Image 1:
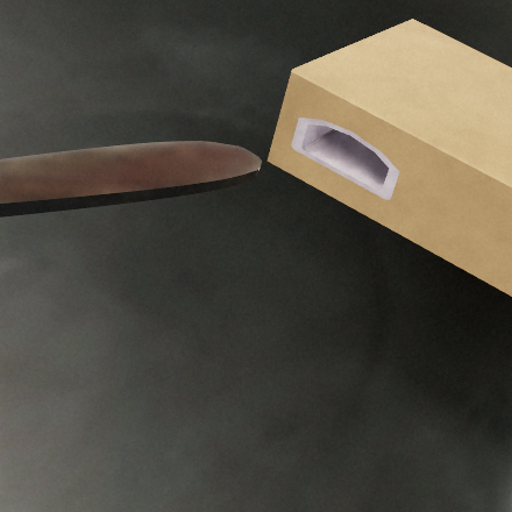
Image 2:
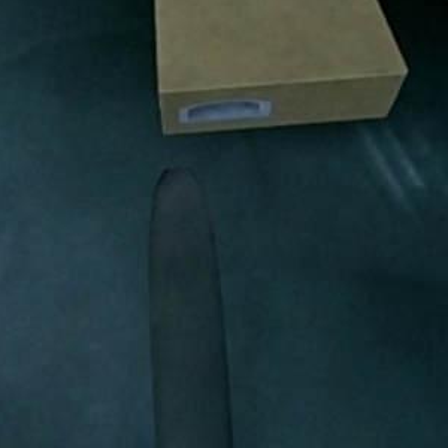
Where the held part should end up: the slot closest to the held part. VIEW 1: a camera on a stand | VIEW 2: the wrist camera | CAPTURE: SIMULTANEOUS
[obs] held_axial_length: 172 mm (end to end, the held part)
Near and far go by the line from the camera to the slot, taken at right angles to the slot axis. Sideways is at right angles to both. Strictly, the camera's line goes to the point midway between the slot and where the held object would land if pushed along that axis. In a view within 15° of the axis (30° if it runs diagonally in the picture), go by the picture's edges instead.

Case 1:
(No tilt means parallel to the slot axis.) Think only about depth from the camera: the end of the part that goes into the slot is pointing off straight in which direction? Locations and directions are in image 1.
Away from the camera
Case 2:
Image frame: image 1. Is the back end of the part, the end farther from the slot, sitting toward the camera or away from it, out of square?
Toward the camera
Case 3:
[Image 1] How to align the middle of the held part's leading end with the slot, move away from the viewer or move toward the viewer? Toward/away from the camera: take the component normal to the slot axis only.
toward
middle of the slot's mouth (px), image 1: (345, 153)
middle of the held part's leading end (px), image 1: (246, 156)
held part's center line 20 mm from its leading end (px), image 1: (165, 164)
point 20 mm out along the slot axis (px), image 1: (268, 200)
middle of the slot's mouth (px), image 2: (225, 110)
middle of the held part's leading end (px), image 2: (177, 171)
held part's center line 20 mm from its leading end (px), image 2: (183, 279)
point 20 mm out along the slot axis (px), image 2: (240, 216)
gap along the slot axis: 0.010 m
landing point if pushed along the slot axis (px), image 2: (174, 119)
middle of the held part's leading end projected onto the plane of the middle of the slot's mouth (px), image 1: (287, 135)
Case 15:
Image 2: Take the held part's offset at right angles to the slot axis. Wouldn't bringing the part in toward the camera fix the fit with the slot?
Yes
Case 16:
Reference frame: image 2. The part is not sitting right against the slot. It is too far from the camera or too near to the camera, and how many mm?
Too far from the camera, by 2 mm.
